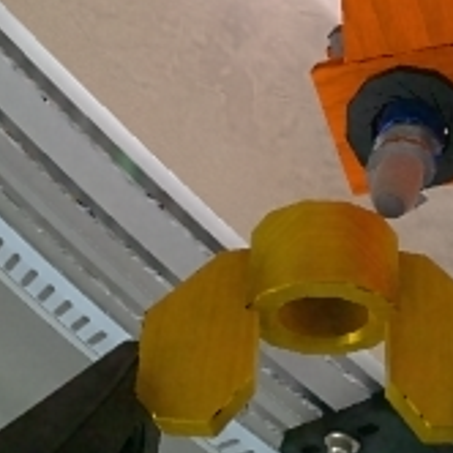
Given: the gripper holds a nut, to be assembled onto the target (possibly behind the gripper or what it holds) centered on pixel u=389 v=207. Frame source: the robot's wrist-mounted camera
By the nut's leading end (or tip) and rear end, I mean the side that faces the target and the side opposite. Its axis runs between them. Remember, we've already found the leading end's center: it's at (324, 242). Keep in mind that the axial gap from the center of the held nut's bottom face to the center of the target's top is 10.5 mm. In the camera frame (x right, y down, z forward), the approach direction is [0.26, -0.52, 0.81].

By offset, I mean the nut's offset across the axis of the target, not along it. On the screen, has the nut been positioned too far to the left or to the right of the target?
It has been positioned too far to the left.
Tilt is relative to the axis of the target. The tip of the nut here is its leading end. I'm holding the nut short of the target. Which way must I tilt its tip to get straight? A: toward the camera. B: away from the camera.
B
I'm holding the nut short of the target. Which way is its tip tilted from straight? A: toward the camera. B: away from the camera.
A
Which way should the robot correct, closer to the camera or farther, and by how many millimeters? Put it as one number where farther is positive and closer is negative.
-2.7 mm
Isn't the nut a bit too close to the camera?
No
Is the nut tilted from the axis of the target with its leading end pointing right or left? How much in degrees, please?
left, 16°
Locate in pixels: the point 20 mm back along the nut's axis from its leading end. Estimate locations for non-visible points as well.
(321, 361)
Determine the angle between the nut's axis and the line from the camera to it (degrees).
55°
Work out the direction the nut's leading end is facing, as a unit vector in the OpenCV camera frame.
[0.03, -0.74, 0.67]
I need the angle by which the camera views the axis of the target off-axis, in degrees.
37°
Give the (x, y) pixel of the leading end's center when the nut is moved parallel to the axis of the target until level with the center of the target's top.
(340, 203)
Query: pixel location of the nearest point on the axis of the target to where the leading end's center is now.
(377, 247)
